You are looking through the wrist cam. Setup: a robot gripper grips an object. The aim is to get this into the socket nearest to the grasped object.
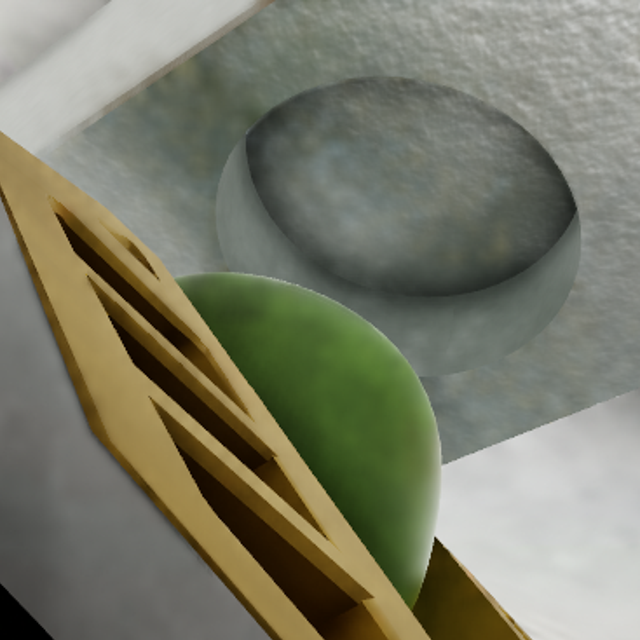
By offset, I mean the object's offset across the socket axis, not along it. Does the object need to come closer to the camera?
No.

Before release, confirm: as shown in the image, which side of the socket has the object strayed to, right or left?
Left

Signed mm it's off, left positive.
7 mm

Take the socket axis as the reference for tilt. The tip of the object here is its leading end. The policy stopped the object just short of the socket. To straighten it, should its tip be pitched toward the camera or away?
Its tip should be pitched away from the camera.

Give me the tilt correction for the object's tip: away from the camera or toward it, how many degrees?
Away from the camera, 6.7°

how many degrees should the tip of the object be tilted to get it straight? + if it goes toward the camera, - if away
-6.7°
